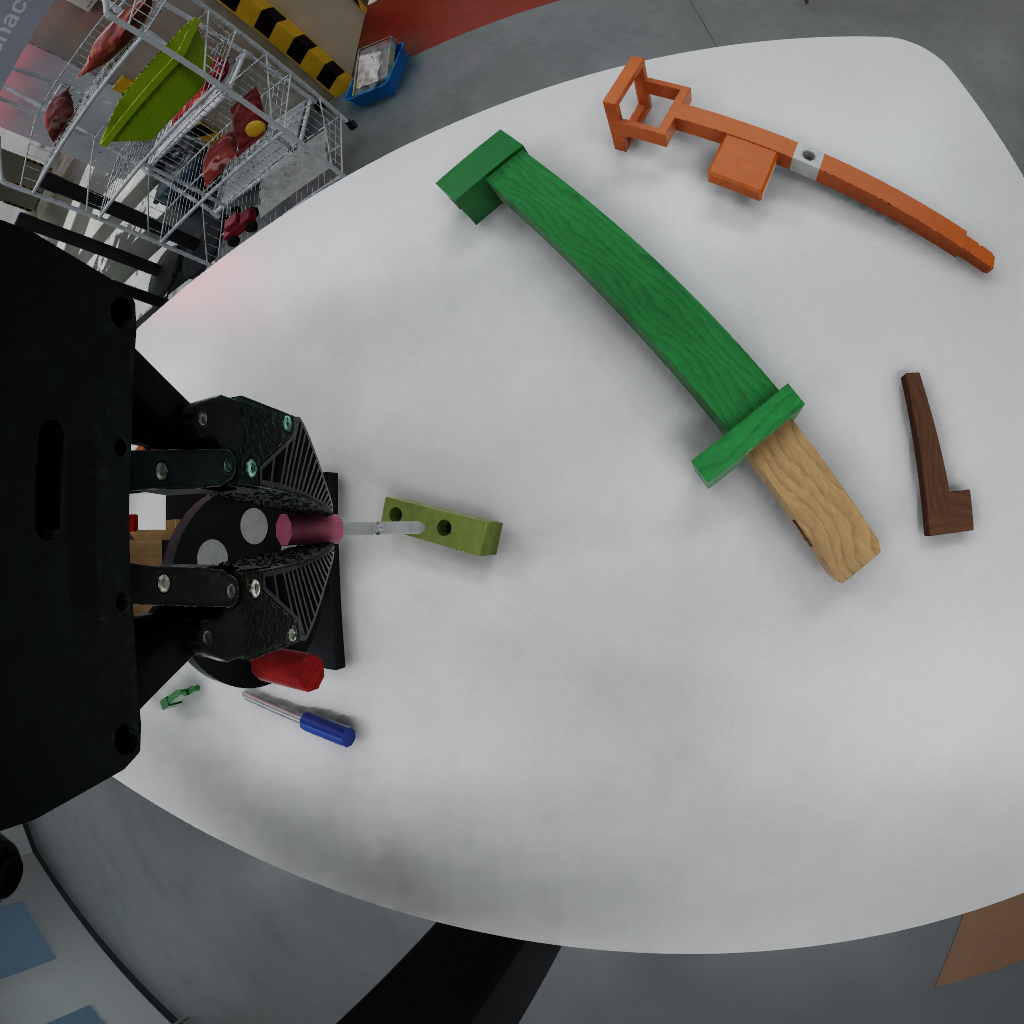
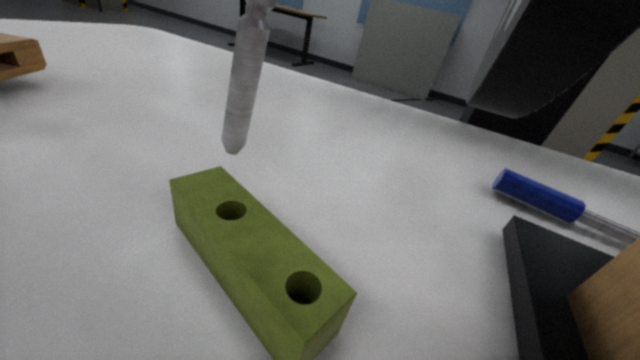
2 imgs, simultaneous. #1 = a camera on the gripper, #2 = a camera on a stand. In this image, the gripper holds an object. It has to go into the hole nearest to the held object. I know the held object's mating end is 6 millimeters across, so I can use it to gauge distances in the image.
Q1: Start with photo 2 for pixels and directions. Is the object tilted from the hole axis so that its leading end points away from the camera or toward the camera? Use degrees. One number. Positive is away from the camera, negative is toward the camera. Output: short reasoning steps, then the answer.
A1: If it were straight, the object would be seen about 61° from end-on
It's seen about 55° from end-on
Its rear end leans 61 - 55 = 6° toward the camera, so its leading end points away from the camera
Answer: 6
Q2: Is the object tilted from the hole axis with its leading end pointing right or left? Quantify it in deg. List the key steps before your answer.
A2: Leading end at (231, 151)
30 mm back along its center line: (254, 26)
If it were straight, that would be at (233, 18)
The difference has a component of 21.0 px right
At about 5.43 px/mm, that's 21.0 / 5.43 = 3.9 mm
Its rear end leans asin(3.9 / 30) = 7° that way, so its leading end points left
Answer: left, 7°
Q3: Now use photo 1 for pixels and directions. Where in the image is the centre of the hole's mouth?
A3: (444, 527)
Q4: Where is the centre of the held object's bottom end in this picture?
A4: (423, 527)
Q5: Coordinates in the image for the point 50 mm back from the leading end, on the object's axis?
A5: (344, 528)
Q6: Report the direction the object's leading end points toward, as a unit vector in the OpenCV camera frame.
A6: [0.53, 0.01, 0.85]
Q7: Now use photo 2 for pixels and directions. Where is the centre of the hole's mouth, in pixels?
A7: (231, 210)
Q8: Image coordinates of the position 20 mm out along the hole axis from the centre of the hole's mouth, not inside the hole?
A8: (231, 152)
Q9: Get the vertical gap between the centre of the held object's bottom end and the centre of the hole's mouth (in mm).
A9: 20.4 mm
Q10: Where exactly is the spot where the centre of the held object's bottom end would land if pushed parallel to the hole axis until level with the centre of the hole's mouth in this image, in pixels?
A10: (231, 210)
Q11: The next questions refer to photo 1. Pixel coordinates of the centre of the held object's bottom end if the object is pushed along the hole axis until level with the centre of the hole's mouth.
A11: (443, 527)
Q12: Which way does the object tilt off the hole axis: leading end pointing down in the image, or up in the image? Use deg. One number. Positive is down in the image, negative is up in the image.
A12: -1
